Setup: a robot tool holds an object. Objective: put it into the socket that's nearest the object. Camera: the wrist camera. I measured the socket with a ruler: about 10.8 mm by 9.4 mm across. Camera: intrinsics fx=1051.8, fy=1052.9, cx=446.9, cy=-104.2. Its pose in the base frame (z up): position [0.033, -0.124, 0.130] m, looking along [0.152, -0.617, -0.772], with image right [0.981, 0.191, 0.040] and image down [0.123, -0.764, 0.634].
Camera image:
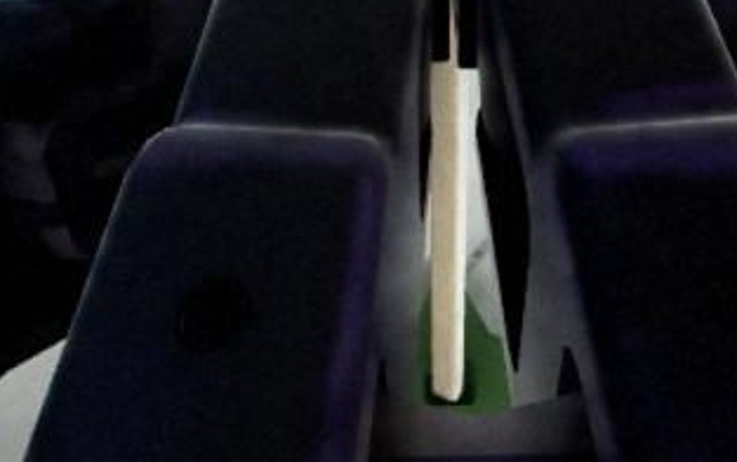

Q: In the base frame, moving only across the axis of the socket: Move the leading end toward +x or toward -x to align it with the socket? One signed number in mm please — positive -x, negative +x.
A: -0.7

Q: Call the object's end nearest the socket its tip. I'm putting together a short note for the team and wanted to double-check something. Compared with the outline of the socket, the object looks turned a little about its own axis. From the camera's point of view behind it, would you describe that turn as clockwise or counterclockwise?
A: Clockwise

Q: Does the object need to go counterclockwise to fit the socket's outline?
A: Yes

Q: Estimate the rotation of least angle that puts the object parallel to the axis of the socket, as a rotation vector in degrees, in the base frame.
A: [-2, 0, 0]

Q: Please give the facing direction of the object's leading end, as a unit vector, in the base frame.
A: [0.19, -0.98, -0.03]

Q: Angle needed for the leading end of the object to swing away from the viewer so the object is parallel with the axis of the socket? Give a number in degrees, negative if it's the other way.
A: -2

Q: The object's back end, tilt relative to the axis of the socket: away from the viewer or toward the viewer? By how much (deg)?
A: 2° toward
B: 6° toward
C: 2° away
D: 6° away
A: A

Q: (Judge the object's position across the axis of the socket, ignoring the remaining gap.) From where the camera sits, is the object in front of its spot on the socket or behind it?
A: in front

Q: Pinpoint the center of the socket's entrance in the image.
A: [450, 382]

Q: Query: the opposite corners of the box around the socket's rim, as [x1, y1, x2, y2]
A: [423, 358, 478, 407]

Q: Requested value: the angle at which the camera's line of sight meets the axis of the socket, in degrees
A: 26

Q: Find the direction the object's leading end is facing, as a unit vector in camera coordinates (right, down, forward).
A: [0.00, 0.75, 0.66]

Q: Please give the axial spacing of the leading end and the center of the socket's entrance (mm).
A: 3.9

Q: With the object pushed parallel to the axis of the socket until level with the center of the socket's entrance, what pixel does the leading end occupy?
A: [447, 397]

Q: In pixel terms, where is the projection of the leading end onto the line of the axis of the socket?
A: [450, 373]

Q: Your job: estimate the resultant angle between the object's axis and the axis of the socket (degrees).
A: 2
